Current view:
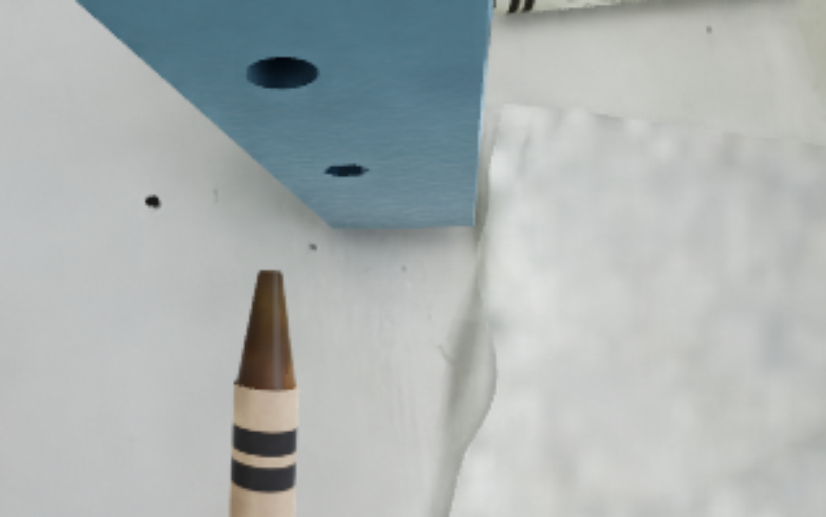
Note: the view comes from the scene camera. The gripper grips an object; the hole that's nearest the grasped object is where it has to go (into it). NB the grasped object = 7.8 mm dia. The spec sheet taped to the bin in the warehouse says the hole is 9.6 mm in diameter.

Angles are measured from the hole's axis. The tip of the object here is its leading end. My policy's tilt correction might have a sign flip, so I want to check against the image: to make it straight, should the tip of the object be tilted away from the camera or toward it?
The tip should be tilted away from the camera.

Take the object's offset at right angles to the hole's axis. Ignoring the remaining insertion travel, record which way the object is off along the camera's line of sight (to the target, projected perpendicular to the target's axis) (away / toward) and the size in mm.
Toward, 2.2 mm

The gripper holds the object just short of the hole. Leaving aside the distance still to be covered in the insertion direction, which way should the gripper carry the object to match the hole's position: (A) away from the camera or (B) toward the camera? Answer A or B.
A

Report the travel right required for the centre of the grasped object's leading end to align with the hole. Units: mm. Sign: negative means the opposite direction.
0.4

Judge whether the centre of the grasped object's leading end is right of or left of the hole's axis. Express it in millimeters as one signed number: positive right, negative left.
-0.4

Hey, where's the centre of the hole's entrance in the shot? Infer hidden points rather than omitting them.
[281, 74]

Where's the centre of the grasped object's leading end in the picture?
[270, 270]

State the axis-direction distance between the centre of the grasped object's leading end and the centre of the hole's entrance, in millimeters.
26.1 mm

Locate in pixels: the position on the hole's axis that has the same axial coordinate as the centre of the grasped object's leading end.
[273, 272]

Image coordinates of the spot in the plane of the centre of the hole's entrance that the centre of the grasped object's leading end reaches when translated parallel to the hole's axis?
[278, 66]

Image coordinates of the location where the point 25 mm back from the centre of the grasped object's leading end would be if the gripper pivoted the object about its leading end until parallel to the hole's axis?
[262, 486]
